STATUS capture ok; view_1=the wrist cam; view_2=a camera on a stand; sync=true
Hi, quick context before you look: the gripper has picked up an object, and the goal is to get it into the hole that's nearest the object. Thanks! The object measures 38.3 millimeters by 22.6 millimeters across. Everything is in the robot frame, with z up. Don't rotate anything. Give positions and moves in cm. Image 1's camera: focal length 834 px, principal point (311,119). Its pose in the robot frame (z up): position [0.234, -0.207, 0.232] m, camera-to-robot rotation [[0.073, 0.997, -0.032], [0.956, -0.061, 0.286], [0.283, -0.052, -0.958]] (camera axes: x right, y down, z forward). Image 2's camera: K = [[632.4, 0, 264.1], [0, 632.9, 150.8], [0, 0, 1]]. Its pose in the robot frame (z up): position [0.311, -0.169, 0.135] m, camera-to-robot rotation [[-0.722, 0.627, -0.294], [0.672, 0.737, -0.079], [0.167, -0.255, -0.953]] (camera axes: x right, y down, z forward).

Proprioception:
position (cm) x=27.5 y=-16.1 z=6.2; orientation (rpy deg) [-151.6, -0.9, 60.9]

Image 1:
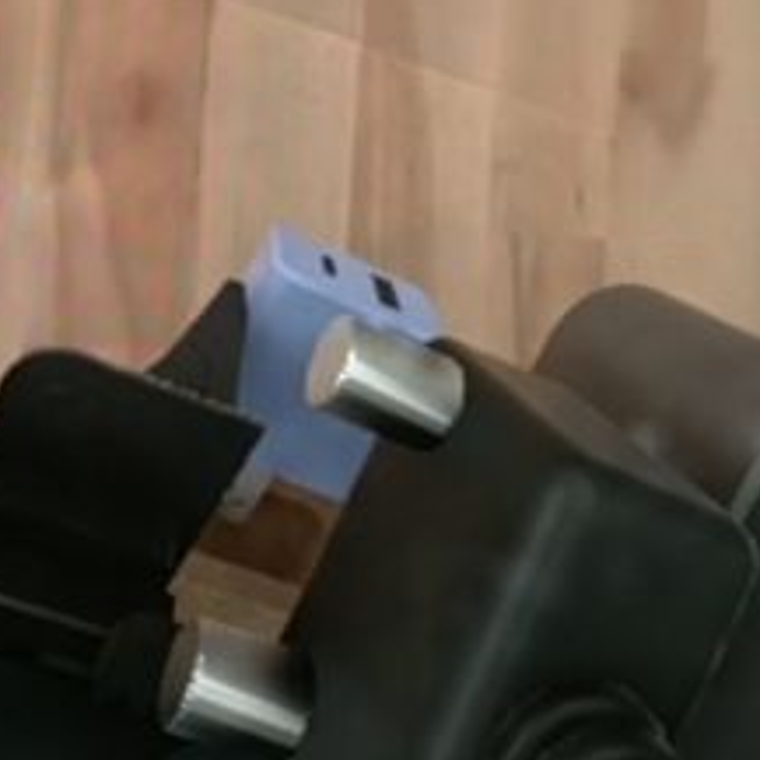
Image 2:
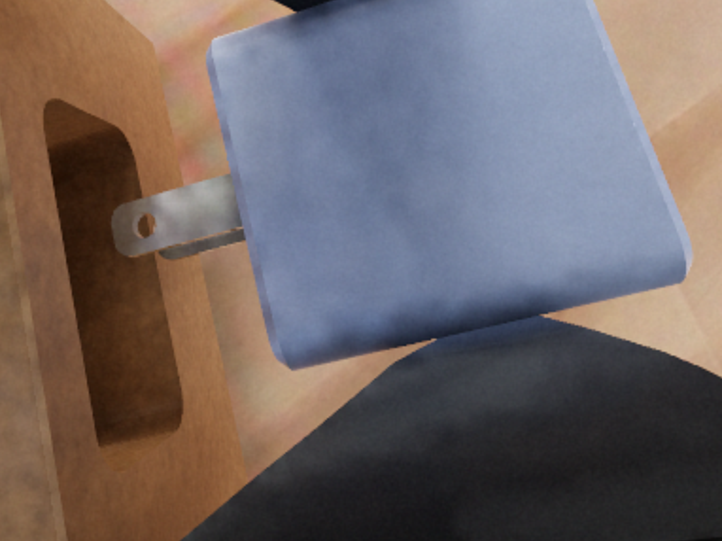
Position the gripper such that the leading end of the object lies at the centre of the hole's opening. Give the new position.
x=27.9 y=-15.9 z=6.6
